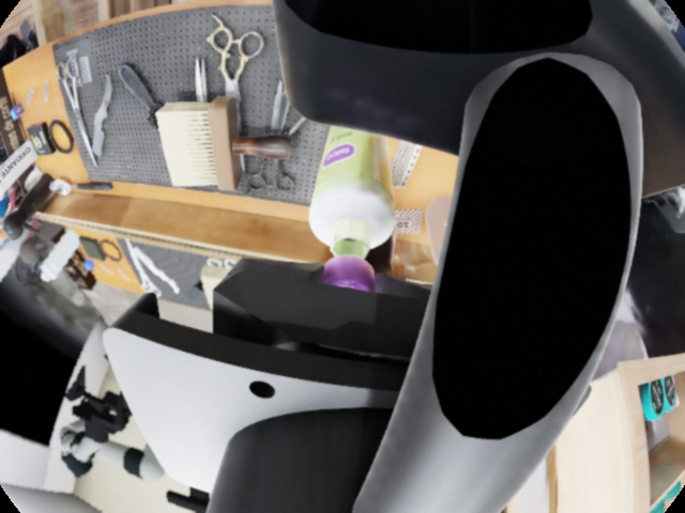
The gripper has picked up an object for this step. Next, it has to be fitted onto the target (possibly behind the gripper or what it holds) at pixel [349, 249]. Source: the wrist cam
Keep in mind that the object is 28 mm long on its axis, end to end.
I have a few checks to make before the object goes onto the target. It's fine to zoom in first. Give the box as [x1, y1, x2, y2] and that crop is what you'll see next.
[300, 220, 410, 330]
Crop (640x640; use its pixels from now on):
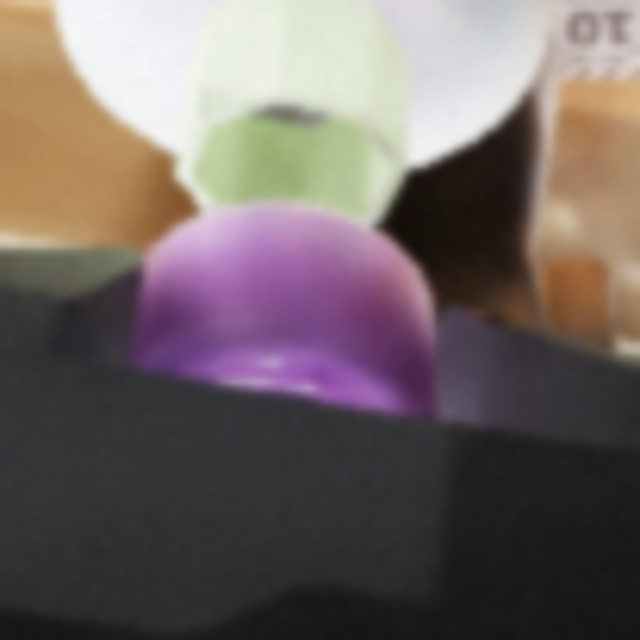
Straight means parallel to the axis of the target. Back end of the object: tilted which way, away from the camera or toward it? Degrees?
Toward the camera, 7.4°
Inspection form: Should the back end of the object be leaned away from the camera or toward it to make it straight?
The back end should be leaned 7.4° away from the camera.
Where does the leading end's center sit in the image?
[279, 309]
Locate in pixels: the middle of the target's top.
[290, 173]
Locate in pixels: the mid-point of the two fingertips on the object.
[279, 348]
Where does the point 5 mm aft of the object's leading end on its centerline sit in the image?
[277, 350]
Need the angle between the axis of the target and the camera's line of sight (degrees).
48.8°
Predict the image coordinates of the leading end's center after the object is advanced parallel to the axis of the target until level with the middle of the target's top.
[289, 176]
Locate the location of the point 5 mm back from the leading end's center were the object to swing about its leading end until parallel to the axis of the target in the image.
[276, 355]
